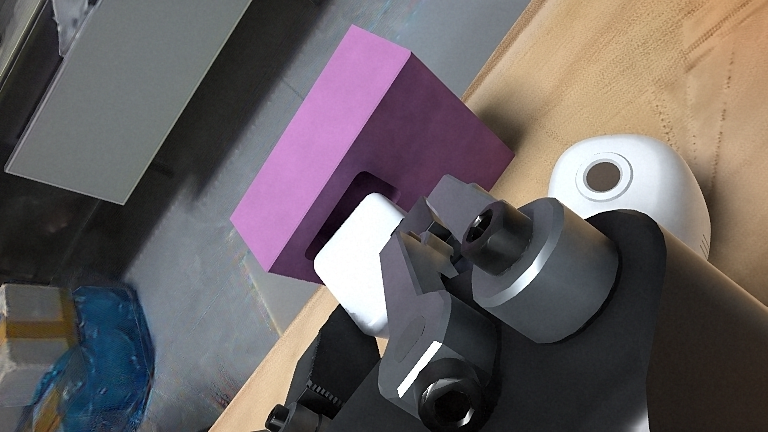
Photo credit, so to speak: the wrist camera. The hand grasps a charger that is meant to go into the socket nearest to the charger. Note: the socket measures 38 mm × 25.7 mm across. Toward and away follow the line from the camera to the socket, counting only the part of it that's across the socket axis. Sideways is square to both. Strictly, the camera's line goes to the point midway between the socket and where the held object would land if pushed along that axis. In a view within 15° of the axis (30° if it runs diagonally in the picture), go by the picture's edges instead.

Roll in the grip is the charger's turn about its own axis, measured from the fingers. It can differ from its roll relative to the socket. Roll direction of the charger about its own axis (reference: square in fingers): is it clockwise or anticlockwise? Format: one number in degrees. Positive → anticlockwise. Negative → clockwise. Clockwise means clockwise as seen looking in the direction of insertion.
-7
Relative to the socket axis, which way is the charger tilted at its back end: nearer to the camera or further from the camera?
further
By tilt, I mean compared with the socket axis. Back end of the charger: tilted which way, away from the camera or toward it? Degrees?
Away from the camera, 4°
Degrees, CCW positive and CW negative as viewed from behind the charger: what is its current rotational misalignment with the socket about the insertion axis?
-6°
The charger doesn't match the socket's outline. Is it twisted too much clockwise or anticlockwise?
clockwise
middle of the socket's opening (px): x=354, y=223
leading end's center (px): x=355, y=233
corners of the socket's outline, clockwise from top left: x=361, y=168, x=403, y=192, x=349, y=271, x=301, y=257
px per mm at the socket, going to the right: 2.7
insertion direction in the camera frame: [-0.57, -0.51, 0.65]
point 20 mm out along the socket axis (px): x=385, y=254
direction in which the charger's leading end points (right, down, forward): [-0.58, -0.56, 0.60]
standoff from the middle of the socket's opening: 4 mm
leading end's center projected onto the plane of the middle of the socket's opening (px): x=350, y=228
